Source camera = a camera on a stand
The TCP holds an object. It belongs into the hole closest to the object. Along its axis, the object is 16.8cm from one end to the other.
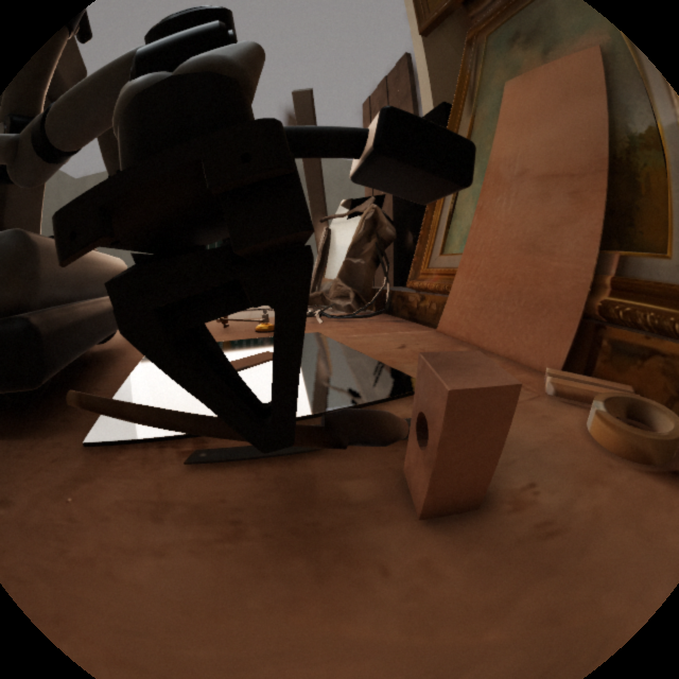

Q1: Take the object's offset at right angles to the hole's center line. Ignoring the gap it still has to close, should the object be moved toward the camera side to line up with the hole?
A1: Yes
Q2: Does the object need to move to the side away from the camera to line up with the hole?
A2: No
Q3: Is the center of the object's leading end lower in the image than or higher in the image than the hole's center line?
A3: higher
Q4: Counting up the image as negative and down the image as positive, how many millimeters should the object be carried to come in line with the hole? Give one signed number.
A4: +1.7 mm
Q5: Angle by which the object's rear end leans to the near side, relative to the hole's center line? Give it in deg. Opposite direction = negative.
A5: 12.9
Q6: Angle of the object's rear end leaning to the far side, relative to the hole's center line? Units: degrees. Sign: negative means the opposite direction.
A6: -12.9
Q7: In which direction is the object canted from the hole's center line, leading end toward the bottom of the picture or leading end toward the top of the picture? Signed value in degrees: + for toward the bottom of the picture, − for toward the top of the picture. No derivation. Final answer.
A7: 3.8
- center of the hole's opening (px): [421, 431]
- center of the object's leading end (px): [404, 429]
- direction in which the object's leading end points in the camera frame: [0.97, 0.12, 0.22]
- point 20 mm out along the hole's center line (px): [382, 434]
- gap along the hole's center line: 8.1 mm
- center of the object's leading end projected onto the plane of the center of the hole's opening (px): [420, 427]
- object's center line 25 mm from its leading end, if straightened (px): [354, 431]
